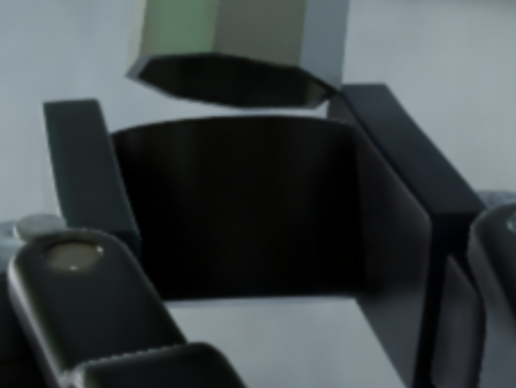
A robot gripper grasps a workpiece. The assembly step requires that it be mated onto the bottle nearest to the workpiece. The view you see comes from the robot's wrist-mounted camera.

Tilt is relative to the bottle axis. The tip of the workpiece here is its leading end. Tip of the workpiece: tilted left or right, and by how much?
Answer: Left by 9°
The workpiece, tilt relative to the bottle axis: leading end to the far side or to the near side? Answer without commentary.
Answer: near side
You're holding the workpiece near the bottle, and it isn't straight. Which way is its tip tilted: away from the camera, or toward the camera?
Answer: toward
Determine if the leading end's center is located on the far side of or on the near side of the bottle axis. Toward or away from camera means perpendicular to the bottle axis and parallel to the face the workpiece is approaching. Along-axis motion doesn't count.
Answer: far side
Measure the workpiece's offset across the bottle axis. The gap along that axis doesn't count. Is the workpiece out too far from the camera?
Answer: Yes
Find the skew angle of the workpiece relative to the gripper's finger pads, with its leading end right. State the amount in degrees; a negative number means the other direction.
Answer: 1
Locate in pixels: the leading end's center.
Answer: (225, 134)
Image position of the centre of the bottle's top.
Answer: (229, 84)
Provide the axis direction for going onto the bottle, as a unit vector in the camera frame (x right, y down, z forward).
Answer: [0.13, -0.96, 0.23]
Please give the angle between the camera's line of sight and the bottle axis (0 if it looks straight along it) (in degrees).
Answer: 76°
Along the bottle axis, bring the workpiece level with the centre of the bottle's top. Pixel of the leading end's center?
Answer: (229, 91)
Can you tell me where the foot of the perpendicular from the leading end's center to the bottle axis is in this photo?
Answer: (225, 128)
